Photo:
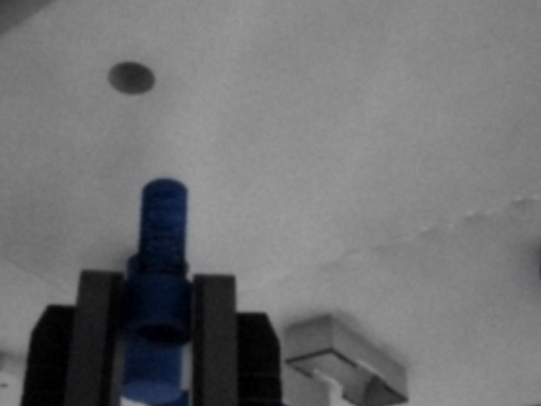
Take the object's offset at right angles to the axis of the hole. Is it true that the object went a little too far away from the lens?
Yes

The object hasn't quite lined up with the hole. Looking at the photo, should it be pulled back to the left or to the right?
It should be pulled back to the left.
